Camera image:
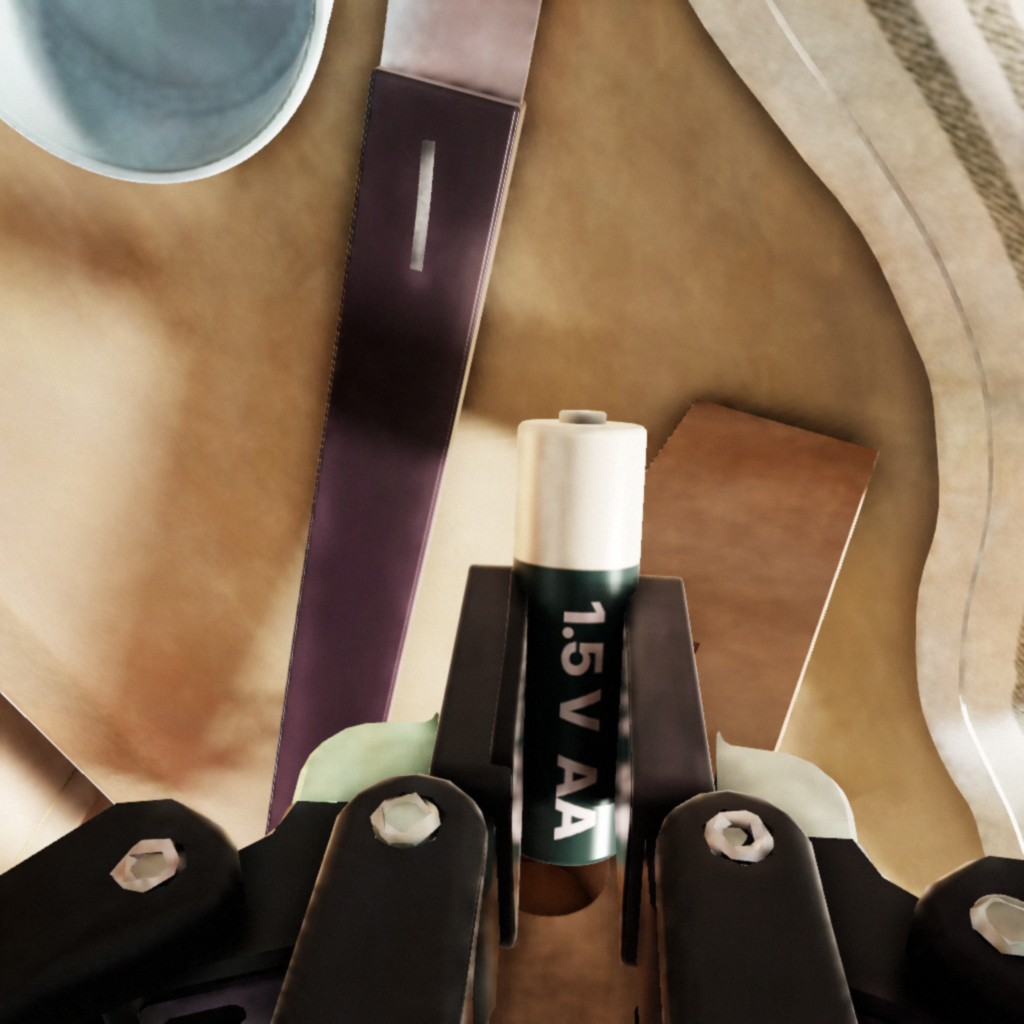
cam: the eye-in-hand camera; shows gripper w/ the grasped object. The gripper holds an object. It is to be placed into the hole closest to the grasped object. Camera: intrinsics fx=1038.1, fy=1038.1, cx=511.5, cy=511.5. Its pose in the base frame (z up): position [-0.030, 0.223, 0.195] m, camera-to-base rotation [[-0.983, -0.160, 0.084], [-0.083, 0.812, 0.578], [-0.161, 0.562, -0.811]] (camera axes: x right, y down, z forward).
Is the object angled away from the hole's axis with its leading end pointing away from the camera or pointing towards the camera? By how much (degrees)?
26° towards
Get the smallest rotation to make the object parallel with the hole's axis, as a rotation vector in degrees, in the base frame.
[-26, 0, -7]
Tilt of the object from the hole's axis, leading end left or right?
right
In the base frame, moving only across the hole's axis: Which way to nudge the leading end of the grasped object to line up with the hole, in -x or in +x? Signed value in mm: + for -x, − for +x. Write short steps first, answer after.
Move right ≈ -1.8 mm, along [-1.00, 0.00, 0.01]
Move away from the camera ≈ -0.1 mm, along [-0.01, 0.00, -1.00]
x: -1.8 × -1.0 + -0.1 × -0.01 = 1.8 mm
Answer: -1.8
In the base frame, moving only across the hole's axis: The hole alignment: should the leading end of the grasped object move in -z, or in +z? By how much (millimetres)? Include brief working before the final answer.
Move right ≈ -1.8 mm, along [-1.00, 0.00, 0.01]
Move away from the camera ≈ -0.1 mm, along [-0.01, 0.00, -1.00]
z: -1.8 × 0.01 + -0.1 × -1.0 = 0.1 mm
Answer: 0.1 mm +z
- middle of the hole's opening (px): [545, 857]
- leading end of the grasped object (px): [563, 843]
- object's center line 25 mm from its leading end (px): [572, 635]
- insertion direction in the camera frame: [-0.08, 0.81, 0.58]
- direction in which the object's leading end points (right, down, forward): [-0.04, 0.99, 0.14]
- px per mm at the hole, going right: 8.5
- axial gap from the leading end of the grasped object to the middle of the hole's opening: 3.1 mm
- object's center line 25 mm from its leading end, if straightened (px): [590, 691]
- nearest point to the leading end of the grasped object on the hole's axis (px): [547, 841]
